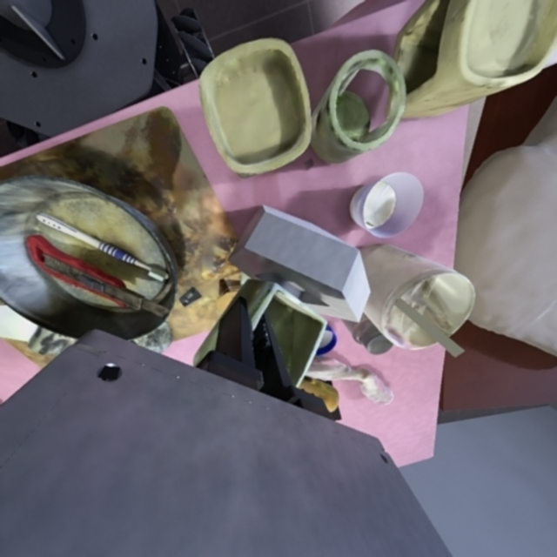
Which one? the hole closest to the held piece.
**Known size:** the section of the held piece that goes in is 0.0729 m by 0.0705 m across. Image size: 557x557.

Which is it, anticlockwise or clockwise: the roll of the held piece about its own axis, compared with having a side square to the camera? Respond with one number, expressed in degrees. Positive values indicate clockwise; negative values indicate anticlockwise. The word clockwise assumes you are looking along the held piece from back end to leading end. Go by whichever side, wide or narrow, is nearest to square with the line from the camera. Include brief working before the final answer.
Across its leading end, its midline runs from (258, 278) to (307, 314)
Square to the camera, that would run from (255, 280) to (315, 315)
So it's rolled about 31° clockwise
So: +31

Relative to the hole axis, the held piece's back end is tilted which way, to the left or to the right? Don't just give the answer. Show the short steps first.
Leading end at (285, 297)
20 mm back along its center line: (274, 315)
If it were straight, that would be at (276, 316)
The difference has a component of 1.5 px to the left
At about 1.03 px/mm, that's 1.5 / 1.03 = 1.5 mm
Its back end leans asin(1.5 / 20) = 4° that way, so its leading end points to the right
So: Left

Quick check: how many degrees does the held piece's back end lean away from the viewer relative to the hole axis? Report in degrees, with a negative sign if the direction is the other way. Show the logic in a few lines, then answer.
If it were straight, the held piece would be seen about 81° from end-on
It's seen about 81° from end-on
Its back end leans 81 - 81 = 0°
So: 0

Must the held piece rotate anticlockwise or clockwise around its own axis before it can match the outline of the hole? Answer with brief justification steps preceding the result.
Across its leading end, its midline runs from (258, 278) to (307, 314)
Matched to the hole, that would run from (257, 278) to (309, 314)
So it's rolled about 6° clockwise
So: Anticlockwise

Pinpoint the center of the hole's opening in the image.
(288, 289)

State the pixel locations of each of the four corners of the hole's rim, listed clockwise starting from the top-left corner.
(252, 274), (275, 270), (332, 307), (297, 302)

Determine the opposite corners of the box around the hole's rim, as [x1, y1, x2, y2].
[252, 270, 332, 307]

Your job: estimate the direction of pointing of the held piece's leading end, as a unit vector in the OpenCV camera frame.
[0.51, -0.83, 0.22]

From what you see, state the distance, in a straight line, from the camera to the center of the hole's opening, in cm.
22.0 cm

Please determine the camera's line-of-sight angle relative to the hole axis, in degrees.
78 degrees

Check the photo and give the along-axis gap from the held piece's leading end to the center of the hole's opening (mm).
15.3 mm

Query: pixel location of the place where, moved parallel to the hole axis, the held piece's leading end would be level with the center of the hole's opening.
(291, 284)
